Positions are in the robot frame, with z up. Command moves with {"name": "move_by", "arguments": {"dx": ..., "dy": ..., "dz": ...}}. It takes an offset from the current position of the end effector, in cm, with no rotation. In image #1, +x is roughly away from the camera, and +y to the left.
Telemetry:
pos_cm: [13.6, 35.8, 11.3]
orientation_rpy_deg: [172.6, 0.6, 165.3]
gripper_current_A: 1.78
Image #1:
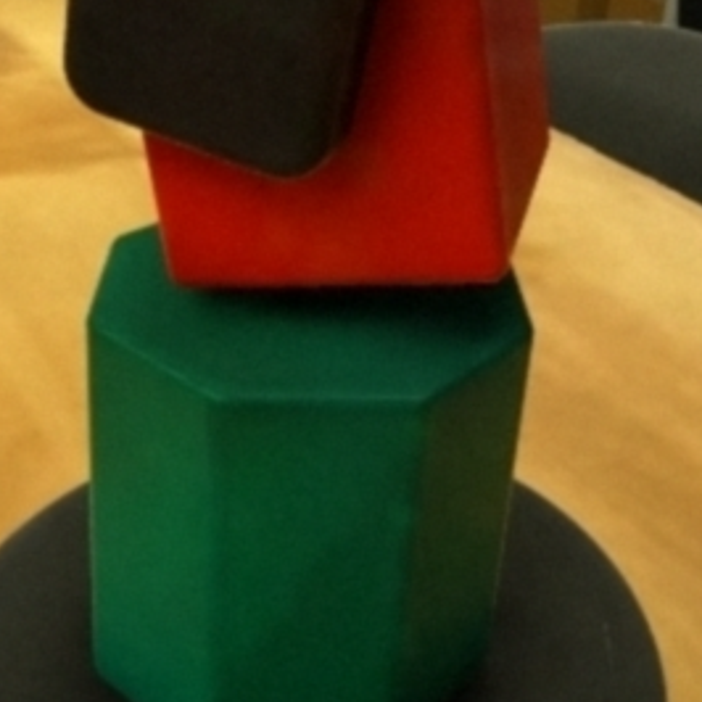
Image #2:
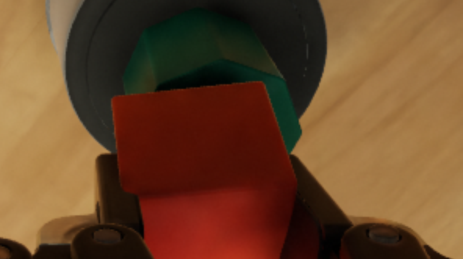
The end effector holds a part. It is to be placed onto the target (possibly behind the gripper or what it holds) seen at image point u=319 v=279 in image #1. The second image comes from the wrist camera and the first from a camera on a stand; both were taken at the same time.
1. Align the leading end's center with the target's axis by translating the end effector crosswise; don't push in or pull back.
{"name": "move_by", "arguments": {"dx": -0.7, "dy": 0.5, "dz": 0.0}}
